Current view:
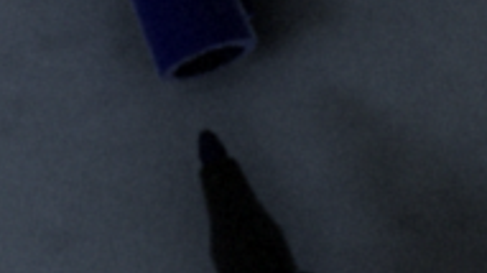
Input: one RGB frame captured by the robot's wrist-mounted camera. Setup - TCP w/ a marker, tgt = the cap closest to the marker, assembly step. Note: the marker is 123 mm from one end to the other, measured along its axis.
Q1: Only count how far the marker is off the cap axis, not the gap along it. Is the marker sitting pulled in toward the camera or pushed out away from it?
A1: Pulled in toward the camera, 9.9 mm.
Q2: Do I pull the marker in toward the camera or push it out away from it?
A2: Push it out away from the camera, 9.9 mm.
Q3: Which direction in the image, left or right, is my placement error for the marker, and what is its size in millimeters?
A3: Left, 5.2 mm
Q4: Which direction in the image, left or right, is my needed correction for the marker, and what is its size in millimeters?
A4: Right, 5.2 mm
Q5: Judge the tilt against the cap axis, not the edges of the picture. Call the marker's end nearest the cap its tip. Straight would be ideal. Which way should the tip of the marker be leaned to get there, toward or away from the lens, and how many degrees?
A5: Toward the lens, 13°
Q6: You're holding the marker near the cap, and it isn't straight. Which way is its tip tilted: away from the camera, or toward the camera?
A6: away
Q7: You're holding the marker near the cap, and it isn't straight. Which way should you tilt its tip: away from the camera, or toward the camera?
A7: toward
